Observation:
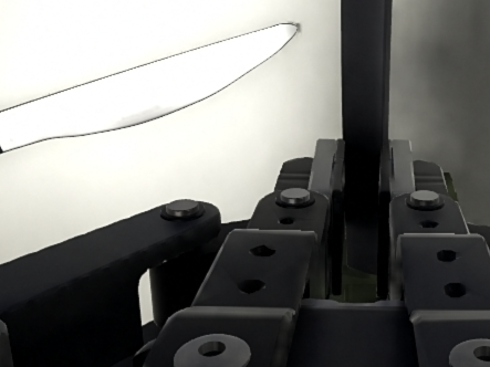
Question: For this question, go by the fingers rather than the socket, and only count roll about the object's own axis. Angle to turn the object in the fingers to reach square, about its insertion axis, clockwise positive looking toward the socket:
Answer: -26°
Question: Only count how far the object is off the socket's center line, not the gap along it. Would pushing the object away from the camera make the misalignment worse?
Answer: Yes
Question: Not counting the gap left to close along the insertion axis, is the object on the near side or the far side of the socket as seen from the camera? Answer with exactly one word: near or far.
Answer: far
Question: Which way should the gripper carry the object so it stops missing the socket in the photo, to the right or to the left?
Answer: It should carry it to the right.
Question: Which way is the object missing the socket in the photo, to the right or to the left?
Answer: It's missing it to the left.
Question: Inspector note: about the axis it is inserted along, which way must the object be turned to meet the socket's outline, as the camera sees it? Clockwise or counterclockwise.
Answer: counterclockwise
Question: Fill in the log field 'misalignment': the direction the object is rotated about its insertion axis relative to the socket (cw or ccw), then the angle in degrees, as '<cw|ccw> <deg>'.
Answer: cw 27
